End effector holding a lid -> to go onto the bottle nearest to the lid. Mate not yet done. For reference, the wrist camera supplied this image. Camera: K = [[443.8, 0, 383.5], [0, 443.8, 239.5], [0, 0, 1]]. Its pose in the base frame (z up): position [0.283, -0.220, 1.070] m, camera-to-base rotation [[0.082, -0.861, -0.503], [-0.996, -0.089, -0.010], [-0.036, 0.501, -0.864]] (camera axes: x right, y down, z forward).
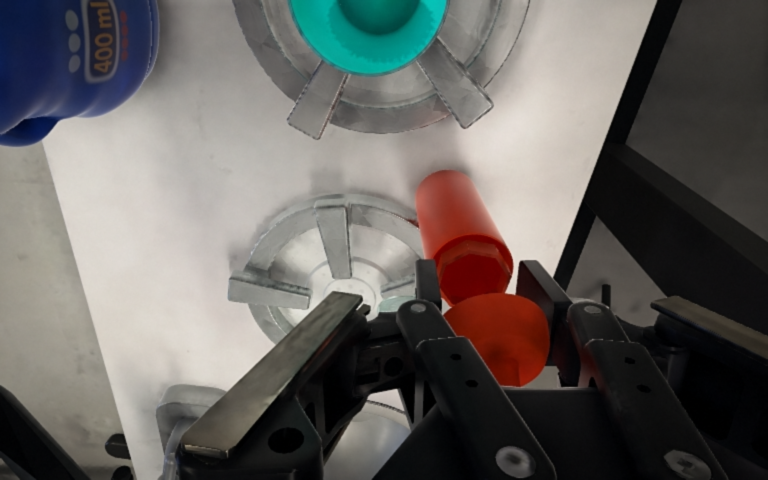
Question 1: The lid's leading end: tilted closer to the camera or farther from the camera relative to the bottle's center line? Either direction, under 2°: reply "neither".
closer
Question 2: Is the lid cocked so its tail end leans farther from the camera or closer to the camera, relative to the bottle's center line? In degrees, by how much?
farther, 8°
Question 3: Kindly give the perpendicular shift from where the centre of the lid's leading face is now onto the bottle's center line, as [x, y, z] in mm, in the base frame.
[-5.2, -0.5, 0.0]
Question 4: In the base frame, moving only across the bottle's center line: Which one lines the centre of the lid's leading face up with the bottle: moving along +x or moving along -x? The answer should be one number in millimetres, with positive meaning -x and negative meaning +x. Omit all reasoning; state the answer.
5.2
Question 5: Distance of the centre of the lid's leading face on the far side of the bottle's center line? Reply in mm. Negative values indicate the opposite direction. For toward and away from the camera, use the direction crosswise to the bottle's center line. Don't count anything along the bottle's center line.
-5.0
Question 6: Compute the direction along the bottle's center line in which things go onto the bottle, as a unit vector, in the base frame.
[0.00, 0.00, -1.00]
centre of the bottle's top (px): (473, 282)
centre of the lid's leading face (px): (489, 332)
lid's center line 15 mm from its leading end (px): (498, 372)
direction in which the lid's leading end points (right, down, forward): [0.01, -0.61, 0.79]
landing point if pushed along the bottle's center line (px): (474, 271)
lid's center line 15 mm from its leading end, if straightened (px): (498, 368)
